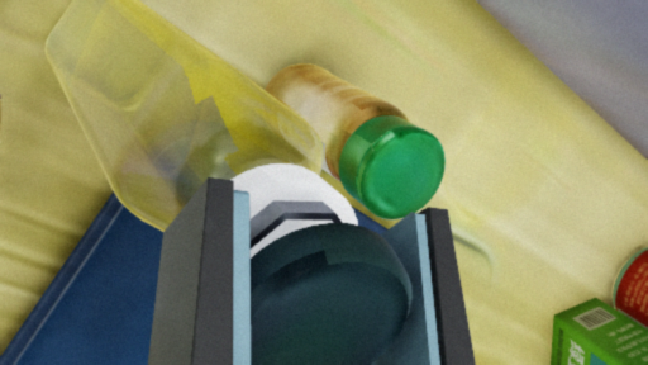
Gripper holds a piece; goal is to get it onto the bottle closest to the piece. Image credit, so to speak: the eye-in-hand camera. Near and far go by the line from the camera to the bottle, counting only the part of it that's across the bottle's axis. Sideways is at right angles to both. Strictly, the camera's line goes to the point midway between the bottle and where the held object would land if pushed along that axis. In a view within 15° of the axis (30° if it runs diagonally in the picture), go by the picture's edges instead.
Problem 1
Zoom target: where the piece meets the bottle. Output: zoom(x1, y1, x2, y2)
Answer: zoom(140, 45, 460, 365)
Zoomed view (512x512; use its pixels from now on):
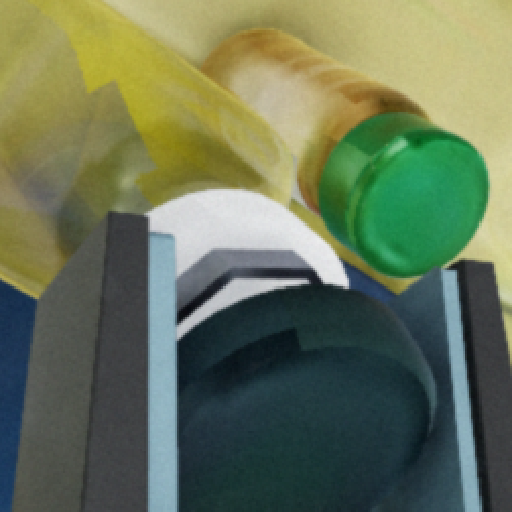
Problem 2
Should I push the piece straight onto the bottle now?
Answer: Not yet. Tilt the piece's rear end 11.8° right and 3.0° to the near side, pivoting on its leading end. Then guide it straight on.
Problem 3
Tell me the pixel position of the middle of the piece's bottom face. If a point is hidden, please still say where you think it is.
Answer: (276, 398)
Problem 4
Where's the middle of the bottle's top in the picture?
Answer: (252, 367)
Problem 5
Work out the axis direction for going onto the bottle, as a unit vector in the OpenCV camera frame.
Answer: [-0.43, -0.36, 0.82]
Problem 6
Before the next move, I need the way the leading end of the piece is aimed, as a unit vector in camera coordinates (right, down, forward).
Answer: [-0.29, -0.52, 0.80]
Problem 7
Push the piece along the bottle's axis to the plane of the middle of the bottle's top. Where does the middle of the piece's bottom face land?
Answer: (252, 369)
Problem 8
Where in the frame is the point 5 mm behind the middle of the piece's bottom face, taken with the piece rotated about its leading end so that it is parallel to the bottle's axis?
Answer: (296, 421)
